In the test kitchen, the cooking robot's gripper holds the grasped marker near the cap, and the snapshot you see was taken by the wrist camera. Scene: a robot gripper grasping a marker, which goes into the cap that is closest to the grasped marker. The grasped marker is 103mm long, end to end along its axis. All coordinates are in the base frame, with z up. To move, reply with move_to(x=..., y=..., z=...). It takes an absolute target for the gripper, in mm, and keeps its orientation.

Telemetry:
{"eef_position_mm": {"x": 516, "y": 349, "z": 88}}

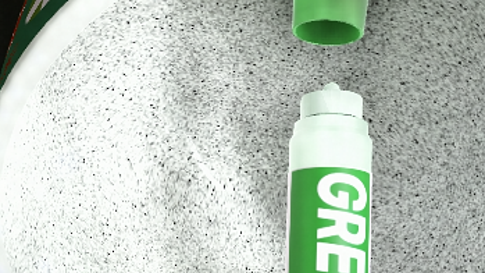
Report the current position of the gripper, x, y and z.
{"x": 516, "y": 349, "z": 88}
